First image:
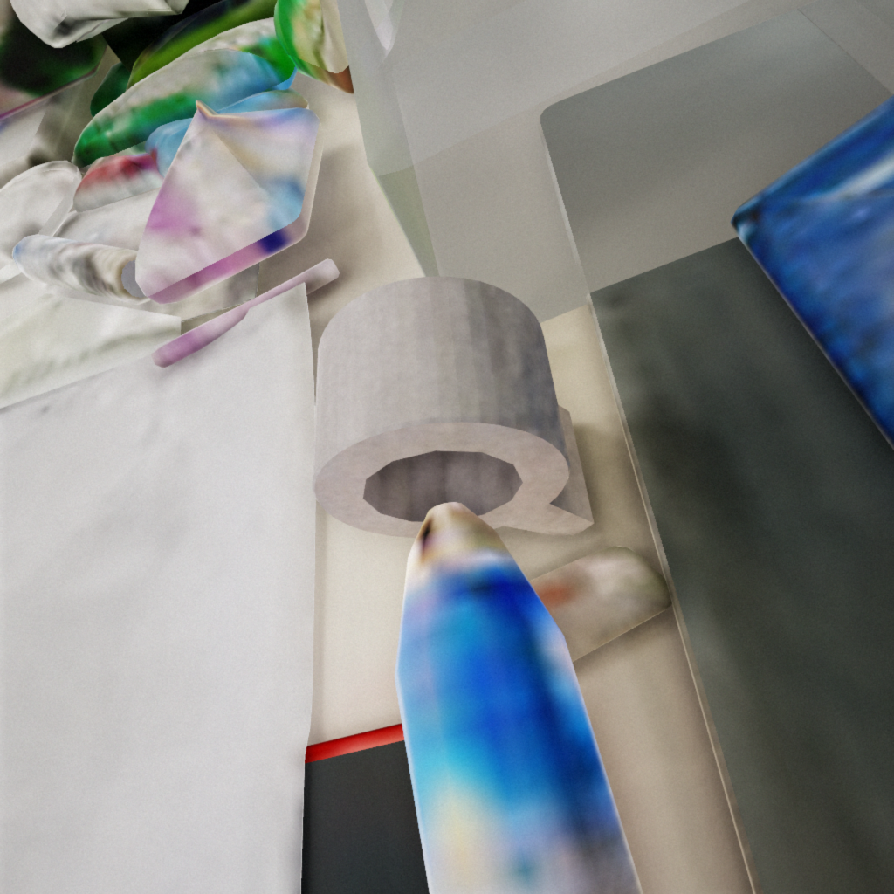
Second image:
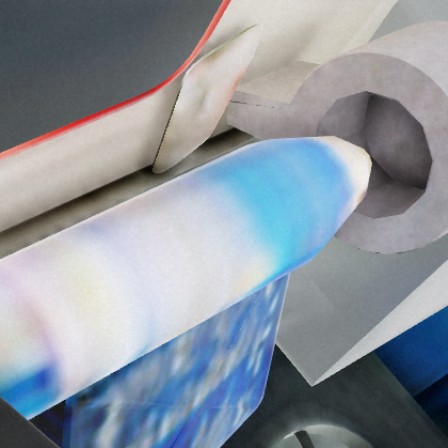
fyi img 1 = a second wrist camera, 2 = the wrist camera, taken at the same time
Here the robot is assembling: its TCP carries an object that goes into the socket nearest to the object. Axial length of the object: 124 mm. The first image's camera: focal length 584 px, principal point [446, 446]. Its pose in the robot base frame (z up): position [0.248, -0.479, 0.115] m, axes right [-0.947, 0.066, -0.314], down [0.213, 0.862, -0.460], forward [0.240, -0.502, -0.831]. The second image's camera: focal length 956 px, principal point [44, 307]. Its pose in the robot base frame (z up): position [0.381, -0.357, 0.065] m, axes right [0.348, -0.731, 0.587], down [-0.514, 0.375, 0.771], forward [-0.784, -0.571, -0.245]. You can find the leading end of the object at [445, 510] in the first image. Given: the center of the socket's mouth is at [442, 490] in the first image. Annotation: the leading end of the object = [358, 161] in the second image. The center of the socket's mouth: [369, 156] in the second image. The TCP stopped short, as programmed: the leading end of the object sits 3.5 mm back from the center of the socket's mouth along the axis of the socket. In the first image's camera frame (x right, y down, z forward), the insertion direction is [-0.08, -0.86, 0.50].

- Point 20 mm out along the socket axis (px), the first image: [452, 616]
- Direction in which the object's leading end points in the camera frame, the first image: [-0.21, -0.85, 0.49]
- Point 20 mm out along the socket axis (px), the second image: [310, 188]
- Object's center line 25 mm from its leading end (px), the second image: [268, 207]
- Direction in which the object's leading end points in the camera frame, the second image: [0.80, -0.40, 0.44]
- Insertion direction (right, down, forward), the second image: [0.73, -0.38, 0.56]
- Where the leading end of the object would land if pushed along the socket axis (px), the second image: [368, 156]
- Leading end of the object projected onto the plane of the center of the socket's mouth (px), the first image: [444, 490]

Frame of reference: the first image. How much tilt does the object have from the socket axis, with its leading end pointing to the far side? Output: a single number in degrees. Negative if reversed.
-1

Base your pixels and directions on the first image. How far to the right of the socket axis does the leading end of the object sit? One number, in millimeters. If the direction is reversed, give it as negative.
0.2

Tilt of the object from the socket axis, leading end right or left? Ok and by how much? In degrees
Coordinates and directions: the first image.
8 degrees left

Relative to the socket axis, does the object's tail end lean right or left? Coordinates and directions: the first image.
Right

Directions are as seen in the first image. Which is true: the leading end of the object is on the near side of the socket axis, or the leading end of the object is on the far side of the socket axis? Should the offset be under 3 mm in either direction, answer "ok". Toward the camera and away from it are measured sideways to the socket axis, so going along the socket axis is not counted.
ok
